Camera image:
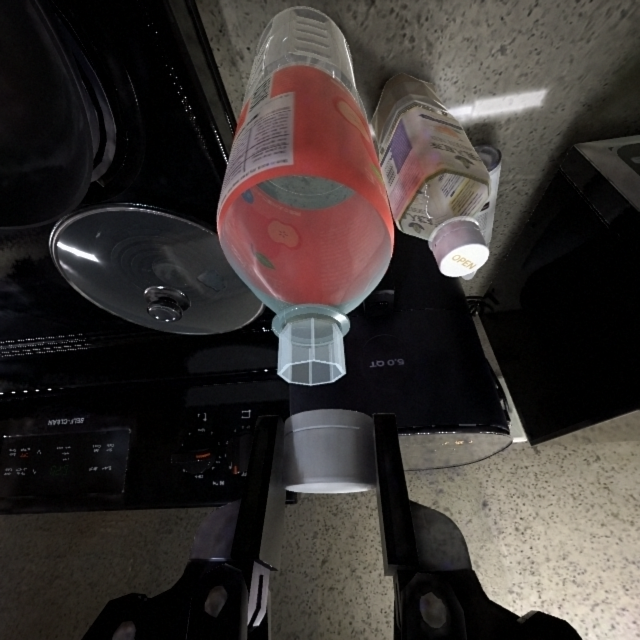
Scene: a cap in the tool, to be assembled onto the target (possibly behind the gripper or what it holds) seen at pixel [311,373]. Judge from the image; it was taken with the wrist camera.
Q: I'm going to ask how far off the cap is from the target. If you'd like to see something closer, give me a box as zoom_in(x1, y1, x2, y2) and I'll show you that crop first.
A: zoom_in(200, 320, 420, 540)
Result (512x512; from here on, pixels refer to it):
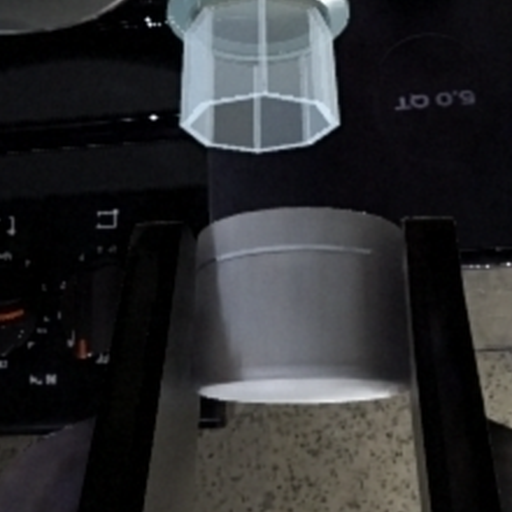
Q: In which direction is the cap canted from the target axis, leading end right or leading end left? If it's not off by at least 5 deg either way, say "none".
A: none
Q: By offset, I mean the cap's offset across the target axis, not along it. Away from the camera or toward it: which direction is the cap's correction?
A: Toward the camera.
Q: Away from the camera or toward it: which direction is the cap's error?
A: Away from the camera.
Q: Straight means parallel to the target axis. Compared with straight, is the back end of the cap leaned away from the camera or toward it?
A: Toward the camera
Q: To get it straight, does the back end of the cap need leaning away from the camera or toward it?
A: Away from the camera
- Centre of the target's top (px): (260, 125)
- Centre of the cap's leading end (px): (300, 239)
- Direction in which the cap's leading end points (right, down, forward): [-0.01, -0.81, 0.59]
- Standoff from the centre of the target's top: 17.6 mm
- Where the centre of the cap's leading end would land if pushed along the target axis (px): (295, 129)
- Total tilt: 4 deg
